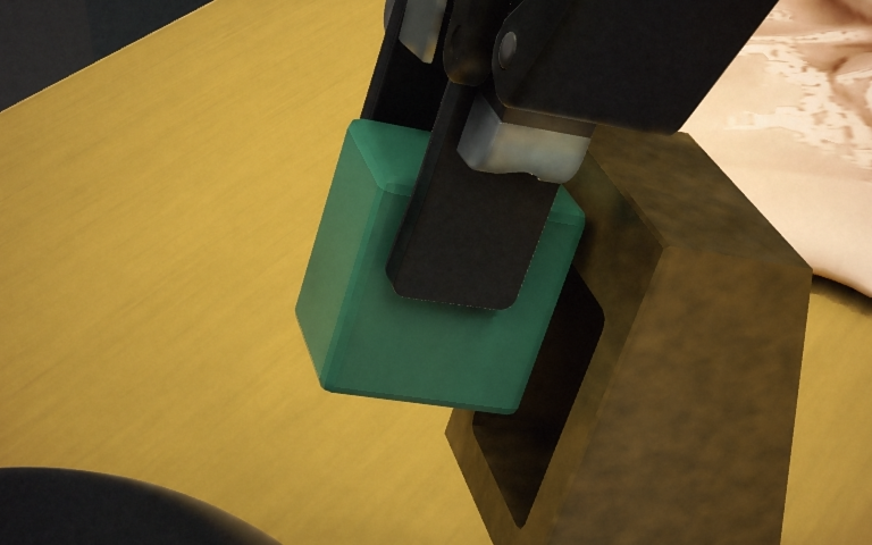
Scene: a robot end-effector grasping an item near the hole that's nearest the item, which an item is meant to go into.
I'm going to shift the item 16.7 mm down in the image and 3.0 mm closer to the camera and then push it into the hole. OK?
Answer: No. Turn the item 2 deg clockwise, as seen from its tail end. Then make that move, and guide it straight in.
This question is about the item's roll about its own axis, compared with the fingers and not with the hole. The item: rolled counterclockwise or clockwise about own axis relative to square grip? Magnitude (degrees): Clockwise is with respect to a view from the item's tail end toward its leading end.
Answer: counterclockwise, 2 deg
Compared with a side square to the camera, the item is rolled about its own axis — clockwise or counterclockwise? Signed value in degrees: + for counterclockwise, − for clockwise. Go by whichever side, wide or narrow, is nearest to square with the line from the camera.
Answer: -25
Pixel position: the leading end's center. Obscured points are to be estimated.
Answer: (529,282)
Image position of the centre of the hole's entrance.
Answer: (533,376)
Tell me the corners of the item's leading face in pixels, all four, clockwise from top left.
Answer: (540,151), (592,217), (518,418), (475,339)
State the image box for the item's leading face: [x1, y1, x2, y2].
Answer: [475, 151, 592, 418]
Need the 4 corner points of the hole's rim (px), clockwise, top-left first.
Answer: (545,221), (608,317), (520,535), (469,425)
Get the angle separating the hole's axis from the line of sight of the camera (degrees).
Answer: 65 deg
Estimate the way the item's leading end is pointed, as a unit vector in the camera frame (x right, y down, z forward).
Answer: [0.92, 0.15, 0.35]
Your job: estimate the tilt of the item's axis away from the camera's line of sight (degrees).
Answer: 66 deg
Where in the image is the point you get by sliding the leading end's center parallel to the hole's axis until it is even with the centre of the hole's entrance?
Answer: (538,284)
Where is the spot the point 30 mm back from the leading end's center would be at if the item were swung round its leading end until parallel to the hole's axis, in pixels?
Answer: (375,260)
